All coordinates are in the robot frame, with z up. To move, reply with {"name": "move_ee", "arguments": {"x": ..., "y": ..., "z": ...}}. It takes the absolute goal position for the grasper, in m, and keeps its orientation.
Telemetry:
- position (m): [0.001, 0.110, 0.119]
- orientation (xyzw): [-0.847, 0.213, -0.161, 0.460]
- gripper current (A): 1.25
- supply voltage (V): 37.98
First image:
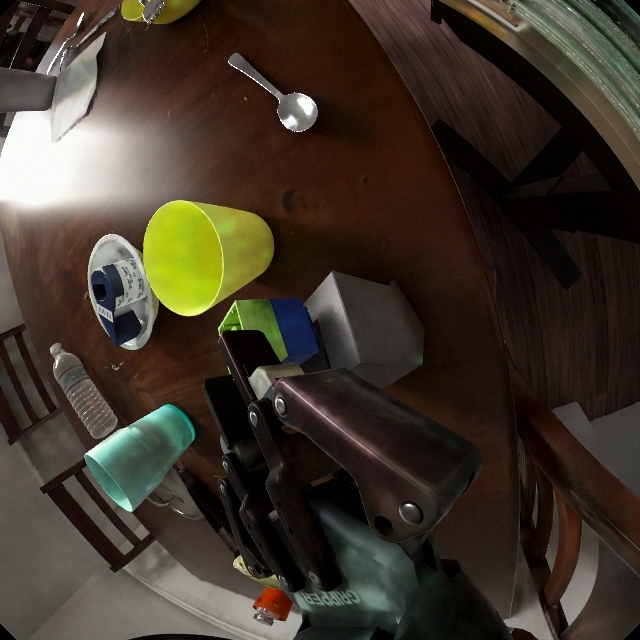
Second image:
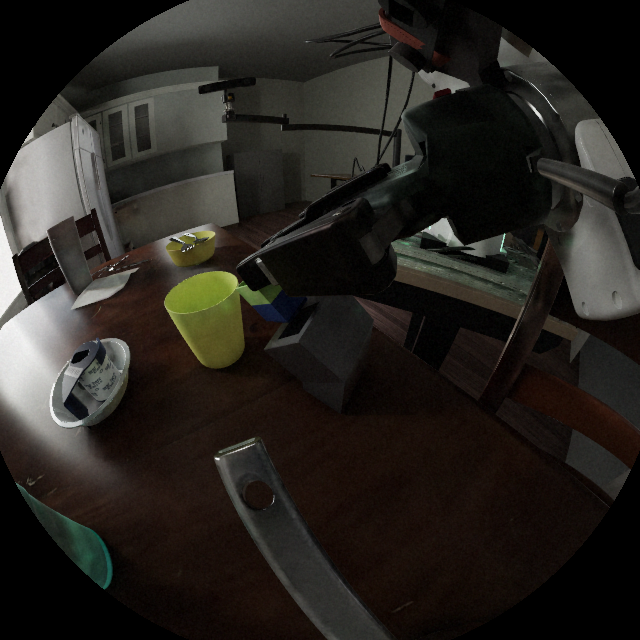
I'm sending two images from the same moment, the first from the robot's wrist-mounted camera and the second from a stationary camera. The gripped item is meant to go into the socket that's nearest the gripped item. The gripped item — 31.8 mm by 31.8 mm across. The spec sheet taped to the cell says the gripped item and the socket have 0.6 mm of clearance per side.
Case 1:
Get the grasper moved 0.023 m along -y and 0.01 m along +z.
{"name": "move_ee", "arguments": {"x": 0.001, "y": 0.087, "z": 0.129}}
